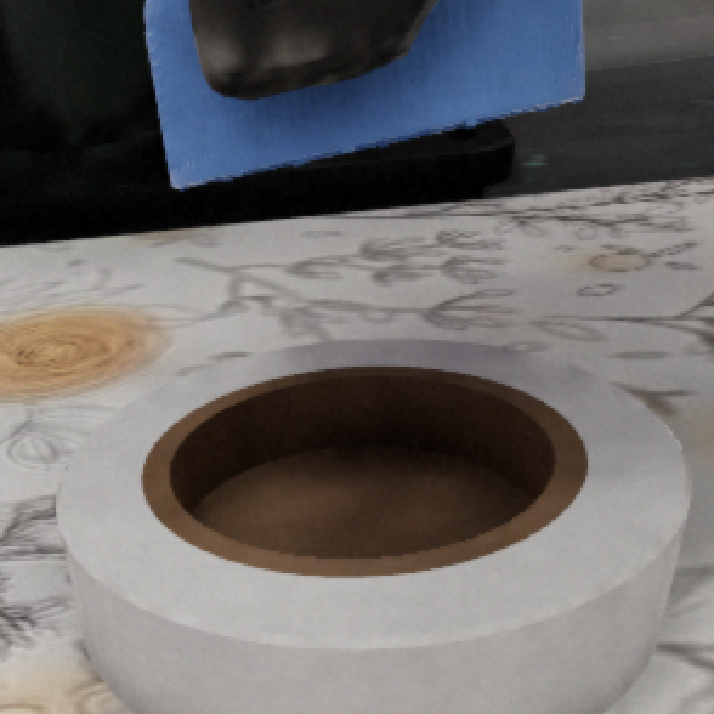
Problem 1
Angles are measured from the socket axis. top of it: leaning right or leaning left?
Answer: left
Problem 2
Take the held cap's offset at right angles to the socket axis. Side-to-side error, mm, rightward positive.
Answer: 1.2 mm
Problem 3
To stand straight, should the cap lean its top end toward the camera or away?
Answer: toward
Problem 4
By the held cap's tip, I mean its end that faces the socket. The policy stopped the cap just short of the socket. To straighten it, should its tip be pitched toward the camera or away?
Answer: Its tip should be pitched away from the camera.
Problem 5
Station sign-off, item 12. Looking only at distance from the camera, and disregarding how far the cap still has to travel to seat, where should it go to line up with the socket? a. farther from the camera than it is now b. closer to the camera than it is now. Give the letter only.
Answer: b
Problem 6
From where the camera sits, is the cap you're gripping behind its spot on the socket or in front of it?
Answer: Behind
